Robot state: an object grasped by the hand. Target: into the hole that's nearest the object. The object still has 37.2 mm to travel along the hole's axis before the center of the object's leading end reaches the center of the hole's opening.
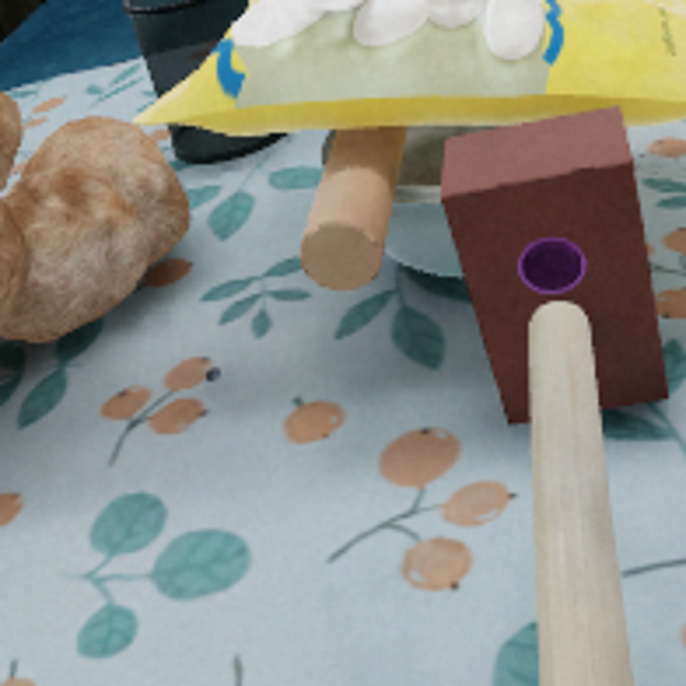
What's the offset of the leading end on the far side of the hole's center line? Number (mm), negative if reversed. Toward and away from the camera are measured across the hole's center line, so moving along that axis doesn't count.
-4.5
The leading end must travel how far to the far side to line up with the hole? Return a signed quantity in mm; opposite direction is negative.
4.5
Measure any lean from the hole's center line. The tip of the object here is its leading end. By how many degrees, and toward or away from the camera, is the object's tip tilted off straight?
8 degrees, away from the camera.
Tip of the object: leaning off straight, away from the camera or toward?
Away
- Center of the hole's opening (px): [552, 266]
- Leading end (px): [559, 326]
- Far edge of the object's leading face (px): [561, 352]
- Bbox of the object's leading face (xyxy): [528, 300, 589, 352]
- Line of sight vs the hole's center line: 34°
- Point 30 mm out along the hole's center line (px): [556, 324]
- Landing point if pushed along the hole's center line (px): [553, 253]
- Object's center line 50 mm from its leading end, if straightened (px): [569, 453]
